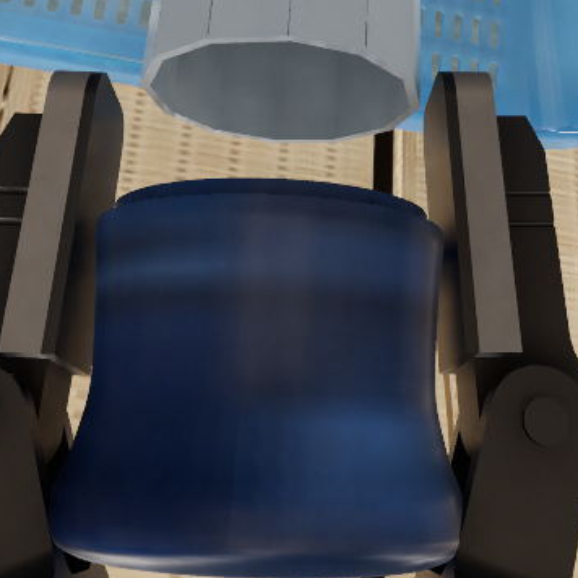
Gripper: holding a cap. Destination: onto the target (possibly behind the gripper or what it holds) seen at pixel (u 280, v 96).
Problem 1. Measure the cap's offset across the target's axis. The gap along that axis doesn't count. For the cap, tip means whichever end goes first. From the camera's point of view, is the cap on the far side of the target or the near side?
The far side
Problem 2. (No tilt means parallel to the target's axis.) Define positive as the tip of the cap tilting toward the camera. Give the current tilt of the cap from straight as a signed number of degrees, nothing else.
3
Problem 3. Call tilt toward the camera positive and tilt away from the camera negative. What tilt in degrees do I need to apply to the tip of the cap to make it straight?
-3°
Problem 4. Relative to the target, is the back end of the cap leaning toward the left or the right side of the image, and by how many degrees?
Toward the right side, 2 degrees
